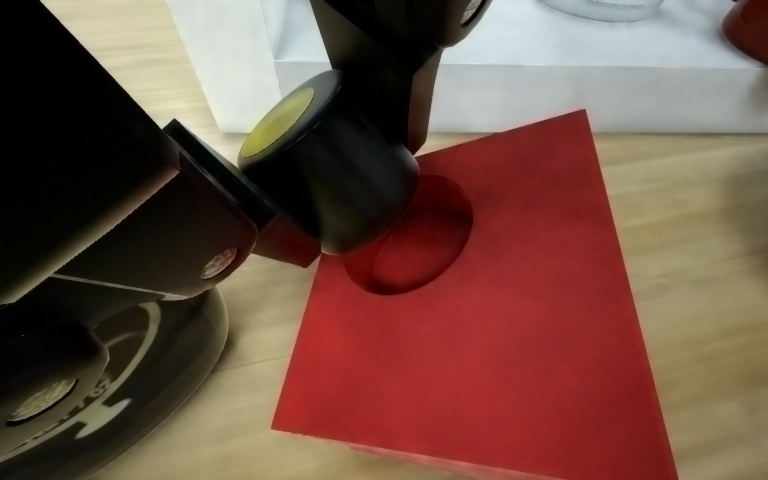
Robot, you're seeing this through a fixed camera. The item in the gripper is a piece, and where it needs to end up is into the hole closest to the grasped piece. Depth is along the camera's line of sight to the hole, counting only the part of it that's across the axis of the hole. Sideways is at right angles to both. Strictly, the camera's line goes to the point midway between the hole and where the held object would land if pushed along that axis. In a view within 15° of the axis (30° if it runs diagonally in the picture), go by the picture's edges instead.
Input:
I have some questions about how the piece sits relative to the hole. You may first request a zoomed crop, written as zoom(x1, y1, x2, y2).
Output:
zoom(210, 60, 560, 410)
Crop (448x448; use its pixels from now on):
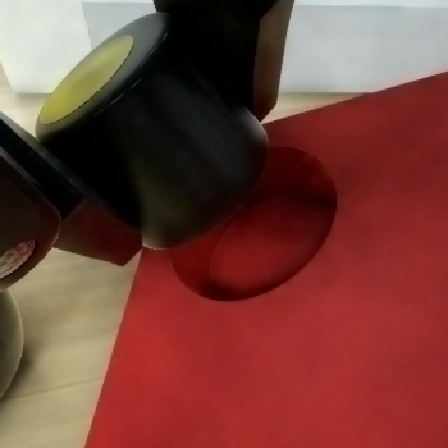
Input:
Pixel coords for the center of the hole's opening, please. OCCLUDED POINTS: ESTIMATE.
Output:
(246, 216)
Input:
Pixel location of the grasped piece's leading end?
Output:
(195, 180)
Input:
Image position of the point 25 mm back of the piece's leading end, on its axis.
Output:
(102, 77)
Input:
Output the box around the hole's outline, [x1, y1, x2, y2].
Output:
[169, 146, 336, 300]
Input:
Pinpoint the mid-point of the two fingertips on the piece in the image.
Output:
(162, 150)
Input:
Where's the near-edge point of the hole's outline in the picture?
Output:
(295, 275)
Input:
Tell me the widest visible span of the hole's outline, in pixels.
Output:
185 px
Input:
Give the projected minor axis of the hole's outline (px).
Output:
131 px
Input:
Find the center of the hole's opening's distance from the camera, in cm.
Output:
8.4 cm
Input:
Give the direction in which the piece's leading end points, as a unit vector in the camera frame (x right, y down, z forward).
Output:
[0.54, 0.57, 0.62]
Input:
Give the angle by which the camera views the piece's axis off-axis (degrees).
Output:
59 degrees
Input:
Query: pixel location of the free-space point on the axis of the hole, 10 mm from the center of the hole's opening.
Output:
(221, 185)
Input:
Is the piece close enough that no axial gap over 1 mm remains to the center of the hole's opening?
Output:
no
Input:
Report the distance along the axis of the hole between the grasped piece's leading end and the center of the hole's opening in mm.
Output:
8.2 mm
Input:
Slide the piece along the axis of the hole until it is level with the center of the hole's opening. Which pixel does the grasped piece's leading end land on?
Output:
(216, 204)
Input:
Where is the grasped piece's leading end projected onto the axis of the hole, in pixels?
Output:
(226, 191)
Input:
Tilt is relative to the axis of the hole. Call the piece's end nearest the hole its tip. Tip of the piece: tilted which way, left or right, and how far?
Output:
2° to the right
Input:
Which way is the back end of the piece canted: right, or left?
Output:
It's canted left.
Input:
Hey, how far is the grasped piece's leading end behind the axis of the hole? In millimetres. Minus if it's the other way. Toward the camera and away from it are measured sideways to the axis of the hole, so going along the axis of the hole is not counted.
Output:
8.2
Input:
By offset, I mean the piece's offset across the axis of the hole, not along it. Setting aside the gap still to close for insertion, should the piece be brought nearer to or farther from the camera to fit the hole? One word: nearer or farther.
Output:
nearer
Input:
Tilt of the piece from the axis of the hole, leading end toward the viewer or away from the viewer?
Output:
toward
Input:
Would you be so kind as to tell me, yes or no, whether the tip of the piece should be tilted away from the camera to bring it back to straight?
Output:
Yes
